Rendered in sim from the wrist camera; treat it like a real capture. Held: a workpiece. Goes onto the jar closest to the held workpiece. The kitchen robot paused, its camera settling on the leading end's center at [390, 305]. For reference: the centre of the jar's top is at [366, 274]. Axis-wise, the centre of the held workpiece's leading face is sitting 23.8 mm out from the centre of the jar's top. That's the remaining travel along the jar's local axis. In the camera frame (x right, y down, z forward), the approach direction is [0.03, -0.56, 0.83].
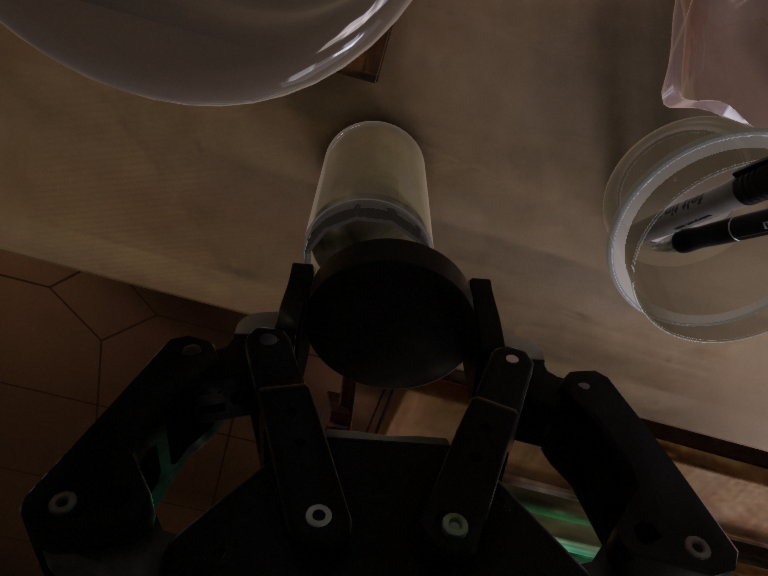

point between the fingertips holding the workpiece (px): [391, 289]
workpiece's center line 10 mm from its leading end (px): [390, 325]
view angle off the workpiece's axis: 38°
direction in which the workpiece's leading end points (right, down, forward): [0.03, -0.59, 0.80]
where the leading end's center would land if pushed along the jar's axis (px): [392, 265]

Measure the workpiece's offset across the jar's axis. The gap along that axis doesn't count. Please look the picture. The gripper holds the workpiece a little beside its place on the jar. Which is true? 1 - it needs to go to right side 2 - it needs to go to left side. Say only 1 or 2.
2

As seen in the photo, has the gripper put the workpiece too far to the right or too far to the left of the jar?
It has put it too far to the right.

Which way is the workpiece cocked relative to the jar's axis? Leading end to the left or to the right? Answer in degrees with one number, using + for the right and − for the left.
0

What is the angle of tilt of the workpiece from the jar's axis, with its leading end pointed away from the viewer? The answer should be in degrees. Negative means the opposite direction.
-3

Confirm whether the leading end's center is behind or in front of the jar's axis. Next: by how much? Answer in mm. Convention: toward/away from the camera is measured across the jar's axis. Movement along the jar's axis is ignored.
4 mm in front
